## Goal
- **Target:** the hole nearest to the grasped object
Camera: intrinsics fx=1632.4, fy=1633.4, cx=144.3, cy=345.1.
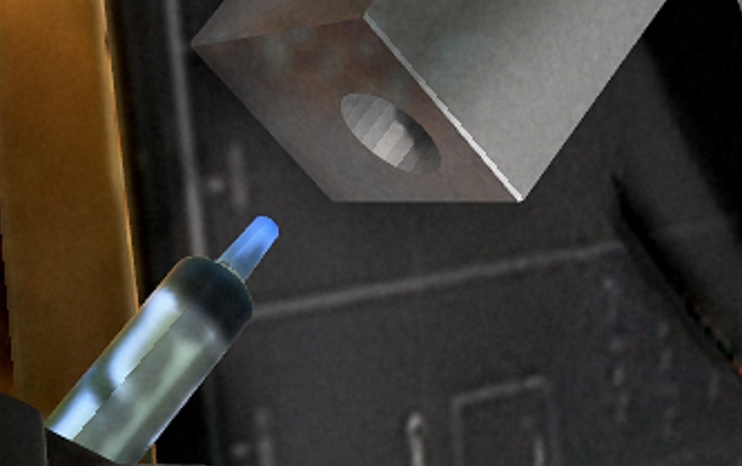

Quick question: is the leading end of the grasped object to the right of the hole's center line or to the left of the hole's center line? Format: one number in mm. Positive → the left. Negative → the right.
+5.4
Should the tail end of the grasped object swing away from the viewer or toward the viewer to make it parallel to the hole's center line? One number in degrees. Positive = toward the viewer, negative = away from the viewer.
-13
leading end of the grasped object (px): [268, 224]
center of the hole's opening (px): [390, 134]
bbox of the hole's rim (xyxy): [340, 92, 441, 174]
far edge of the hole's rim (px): [374, 153]
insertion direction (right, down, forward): [0.59, -0.77, 0.25]
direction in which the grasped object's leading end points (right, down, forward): [0.57, -0.69, 0.46]
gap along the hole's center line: 20.1 mm
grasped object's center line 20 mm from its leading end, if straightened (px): [175, 347]
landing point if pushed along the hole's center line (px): [357, 107]
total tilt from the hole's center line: 13°
